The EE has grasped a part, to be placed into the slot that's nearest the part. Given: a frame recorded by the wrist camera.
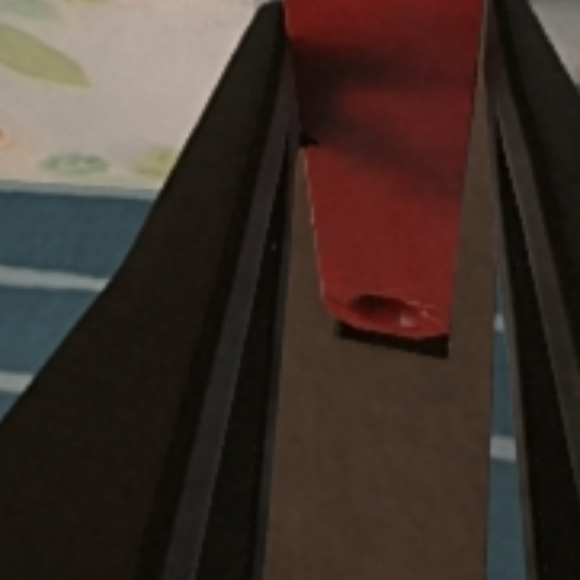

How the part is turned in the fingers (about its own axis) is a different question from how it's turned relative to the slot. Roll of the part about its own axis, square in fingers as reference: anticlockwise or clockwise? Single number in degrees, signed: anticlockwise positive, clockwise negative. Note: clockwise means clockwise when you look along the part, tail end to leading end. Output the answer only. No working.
-9
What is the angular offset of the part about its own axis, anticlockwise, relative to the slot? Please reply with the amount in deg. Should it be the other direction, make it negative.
+1
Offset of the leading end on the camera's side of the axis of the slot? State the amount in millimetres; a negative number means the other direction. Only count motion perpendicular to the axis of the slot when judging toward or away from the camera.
+6.4
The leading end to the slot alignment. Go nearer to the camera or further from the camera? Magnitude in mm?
6.4 mm further
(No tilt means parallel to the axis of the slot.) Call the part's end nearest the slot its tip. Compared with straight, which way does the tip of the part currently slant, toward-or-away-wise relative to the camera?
Away from the camera
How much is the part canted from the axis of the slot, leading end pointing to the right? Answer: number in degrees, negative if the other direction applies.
0
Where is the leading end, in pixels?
(390, 297)
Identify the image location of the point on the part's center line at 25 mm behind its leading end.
(389, 235)
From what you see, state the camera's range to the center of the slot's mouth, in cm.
20.4 cm
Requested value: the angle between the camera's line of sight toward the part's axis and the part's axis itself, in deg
16
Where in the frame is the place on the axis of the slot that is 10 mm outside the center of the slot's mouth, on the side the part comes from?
(393, 289)
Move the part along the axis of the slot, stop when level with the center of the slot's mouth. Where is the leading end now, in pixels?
(391, 357)
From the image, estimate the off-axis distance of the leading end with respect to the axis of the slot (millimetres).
6.5
